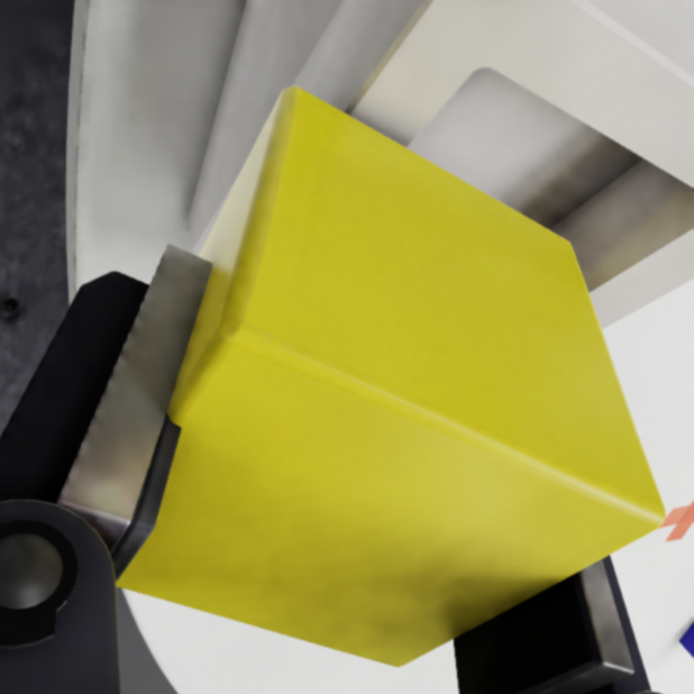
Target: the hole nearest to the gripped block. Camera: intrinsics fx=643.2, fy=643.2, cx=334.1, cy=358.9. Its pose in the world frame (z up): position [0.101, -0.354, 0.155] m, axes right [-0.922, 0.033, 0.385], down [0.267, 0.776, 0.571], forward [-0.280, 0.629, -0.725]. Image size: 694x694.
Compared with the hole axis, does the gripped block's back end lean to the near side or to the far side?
near side

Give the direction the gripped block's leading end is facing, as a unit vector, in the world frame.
[-0.43, -0.10, -0.90]

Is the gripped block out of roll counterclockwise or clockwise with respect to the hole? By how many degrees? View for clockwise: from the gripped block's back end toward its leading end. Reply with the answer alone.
1 deg counterclockwise

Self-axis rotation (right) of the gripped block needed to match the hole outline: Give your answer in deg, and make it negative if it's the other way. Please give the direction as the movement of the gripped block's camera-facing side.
+1

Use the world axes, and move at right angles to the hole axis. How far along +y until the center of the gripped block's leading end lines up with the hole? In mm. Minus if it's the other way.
+0.6

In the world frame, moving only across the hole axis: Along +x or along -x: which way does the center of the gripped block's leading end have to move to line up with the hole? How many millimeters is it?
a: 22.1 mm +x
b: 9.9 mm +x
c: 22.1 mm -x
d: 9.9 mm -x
c

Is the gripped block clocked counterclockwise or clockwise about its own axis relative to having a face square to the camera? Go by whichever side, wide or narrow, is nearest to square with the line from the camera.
clockwise

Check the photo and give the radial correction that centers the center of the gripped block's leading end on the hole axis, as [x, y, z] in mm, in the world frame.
[-22.1, 0.6, 10.2]

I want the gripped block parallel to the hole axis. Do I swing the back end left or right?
left

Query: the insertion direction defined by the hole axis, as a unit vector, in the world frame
[-0.40, -0.36, -0.84]

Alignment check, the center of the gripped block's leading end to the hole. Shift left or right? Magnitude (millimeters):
24.1 mm right

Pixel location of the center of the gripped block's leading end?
(353, 284)

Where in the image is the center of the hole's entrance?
(495, 242)

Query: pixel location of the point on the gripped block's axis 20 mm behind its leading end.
(350, 371)

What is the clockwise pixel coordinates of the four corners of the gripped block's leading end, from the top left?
(287, 75), (574, 241), (395, 417), (163, 322)

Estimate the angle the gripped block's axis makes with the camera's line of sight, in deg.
38

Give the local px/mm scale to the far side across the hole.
3.8

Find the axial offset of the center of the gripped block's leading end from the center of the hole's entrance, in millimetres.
9.5

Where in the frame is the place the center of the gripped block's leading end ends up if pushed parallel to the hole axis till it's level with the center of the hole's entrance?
(354, 240)
